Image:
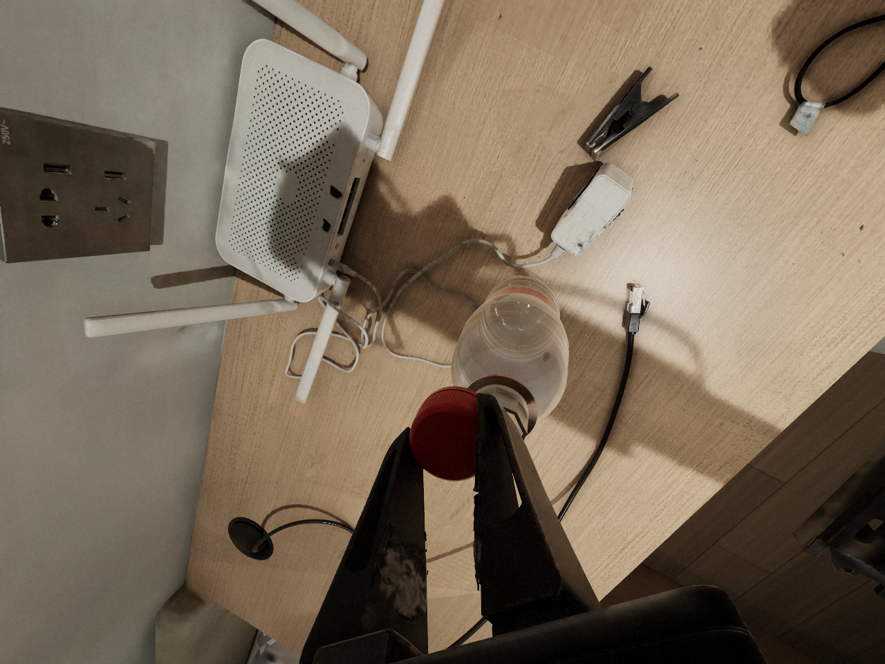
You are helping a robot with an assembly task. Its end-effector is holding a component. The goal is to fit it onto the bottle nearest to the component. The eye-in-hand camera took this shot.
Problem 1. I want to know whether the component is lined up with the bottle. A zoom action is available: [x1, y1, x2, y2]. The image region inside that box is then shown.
[390, 340, 580, 530]
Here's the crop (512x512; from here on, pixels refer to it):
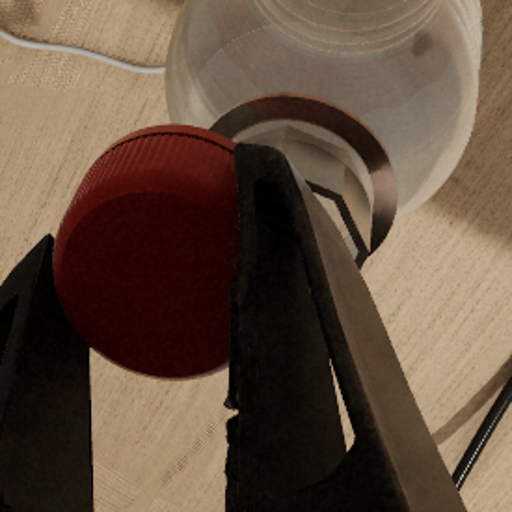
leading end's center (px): (180,223)
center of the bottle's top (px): (279,245)
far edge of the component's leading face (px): (154,312)
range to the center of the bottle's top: 14.4 cm
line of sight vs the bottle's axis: 35 deg
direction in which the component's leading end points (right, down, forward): [0.21, -0.22, 0.95]
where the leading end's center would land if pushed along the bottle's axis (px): (187,207)
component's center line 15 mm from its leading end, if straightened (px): (154,287)

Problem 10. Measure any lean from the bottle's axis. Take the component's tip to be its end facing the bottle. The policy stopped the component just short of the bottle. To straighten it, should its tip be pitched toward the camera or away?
Its tip should be pitched toward the camera.

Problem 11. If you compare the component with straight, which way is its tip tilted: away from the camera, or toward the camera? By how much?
Away from the camera, 6 degrees

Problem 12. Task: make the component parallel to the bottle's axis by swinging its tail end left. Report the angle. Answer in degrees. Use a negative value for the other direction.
+2

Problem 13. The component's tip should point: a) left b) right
b
